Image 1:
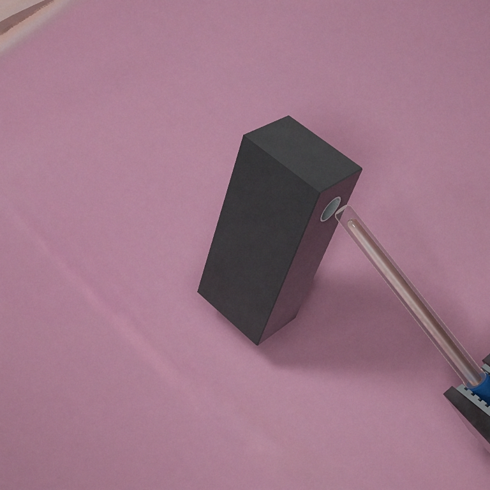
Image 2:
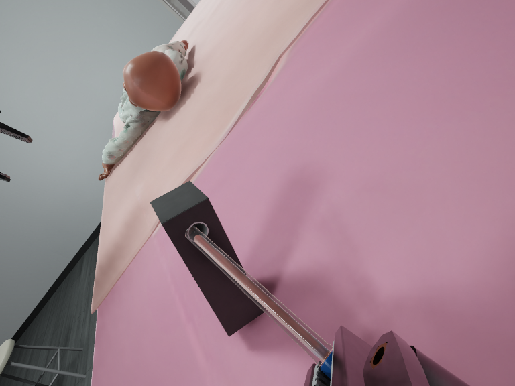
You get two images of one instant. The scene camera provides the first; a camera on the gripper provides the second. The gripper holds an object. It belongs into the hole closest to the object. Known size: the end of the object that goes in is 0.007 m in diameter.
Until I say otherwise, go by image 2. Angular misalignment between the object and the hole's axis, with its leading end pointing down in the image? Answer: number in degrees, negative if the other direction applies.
-21.6

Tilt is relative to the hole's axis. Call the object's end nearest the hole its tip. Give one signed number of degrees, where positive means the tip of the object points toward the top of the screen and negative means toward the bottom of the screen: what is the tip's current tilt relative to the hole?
21.6

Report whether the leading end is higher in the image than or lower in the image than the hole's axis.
Higher

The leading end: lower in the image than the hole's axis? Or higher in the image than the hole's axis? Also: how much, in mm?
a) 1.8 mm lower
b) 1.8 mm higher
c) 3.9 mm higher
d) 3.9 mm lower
c

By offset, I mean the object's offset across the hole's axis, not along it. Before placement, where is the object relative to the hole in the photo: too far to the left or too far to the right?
It's too far to the left.

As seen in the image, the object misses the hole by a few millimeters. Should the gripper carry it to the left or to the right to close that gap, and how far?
To the right, 5.6 mm
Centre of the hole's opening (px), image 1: (330, 209)
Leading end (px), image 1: (341, 209)
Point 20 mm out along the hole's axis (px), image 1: (373, 241)
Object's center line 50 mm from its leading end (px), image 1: (424, 314)
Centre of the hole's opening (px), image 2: (198, 232)
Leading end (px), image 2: (189, 230)
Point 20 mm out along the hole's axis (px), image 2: (210, 248)
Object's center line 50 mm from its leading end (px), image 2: (263, 298)
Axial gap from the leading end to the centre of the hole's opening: 5.3 mm
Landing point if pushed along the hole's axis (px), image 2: (186, 227)
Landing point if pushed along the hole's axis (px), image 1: (329, 200)
